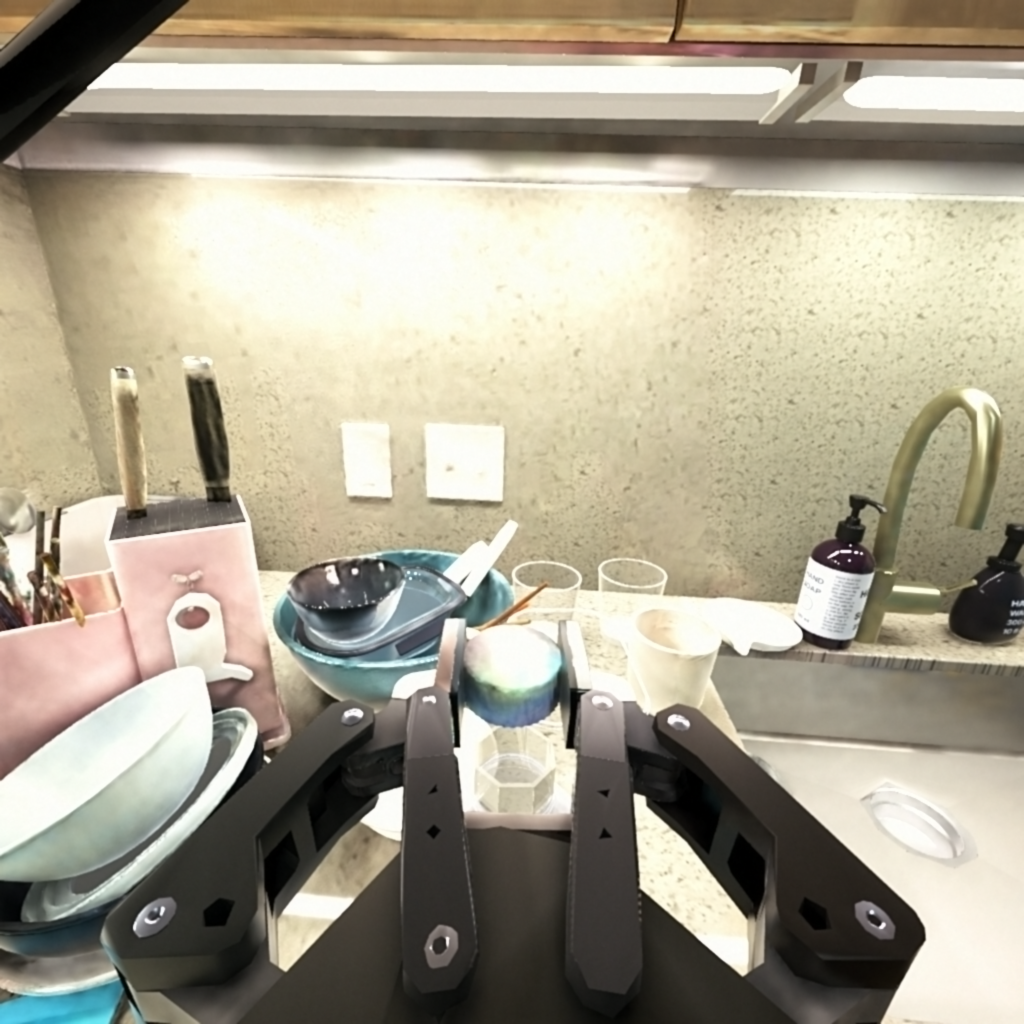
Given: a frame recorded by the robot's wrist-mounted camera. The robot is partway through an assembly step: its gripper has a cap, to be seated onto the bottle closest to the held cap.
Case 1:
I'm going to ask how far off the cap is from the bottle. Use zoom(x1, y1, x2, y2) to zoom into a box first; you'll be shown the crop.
zoom(370, 640, 570, 840)
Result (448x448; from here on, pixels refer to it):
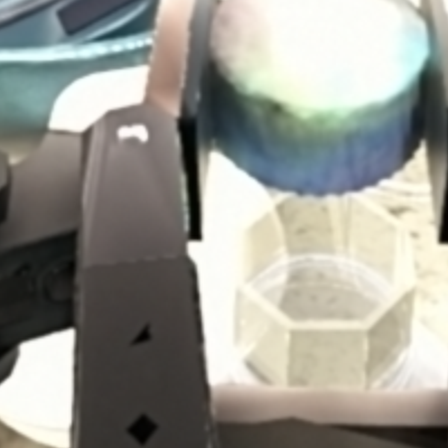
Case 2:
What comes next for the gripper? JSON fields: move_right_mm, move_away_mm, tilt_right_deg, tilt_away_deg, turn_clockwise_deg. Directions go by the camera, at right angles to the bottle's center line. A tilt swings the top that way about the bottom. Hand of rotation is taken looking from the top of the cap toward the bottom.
{"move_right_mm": 2.0, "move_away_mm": -9.2, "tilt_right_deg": 0, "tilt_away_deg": 4, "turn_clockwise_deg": 0}
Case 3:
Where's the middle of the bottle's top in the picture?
[323, 253]
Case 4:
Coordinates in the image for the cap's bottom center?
[317, 110]
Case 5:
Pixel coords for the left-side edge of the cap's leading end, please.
[206, 104]
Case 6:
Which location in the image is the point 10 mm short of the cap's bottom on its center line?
[319, 58]
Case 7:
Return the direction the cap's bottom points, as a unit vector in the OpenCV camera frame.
[-0.04, 0.92, 0.39]
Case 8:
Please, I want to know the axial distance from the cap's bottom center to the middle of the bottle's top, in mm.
18.4
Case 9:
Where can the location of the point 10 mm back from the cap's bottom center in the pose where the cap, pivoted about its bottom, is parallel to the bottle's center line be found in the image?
[319, 55]
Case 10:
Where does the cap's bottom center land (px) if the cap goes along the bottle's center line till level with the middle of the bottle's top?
[312, 206]
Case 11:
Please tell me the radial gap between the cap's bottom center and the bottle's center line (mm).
9.4
